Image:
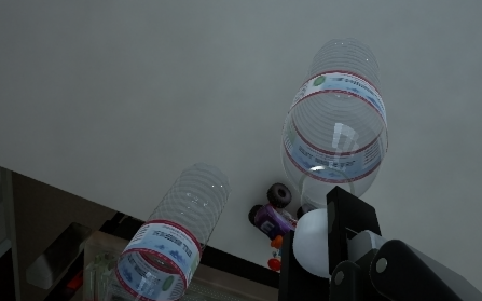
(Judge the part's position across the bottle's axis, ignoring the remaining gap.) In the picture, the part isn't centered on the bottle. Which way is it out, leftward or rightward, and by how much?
Rightward, 3.4 mm
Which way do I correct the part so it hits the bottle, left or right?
left
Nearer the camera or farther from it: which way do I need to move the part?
Nearer the camera.
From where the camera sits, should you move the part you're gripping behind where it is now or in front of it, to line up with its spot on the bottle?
In front
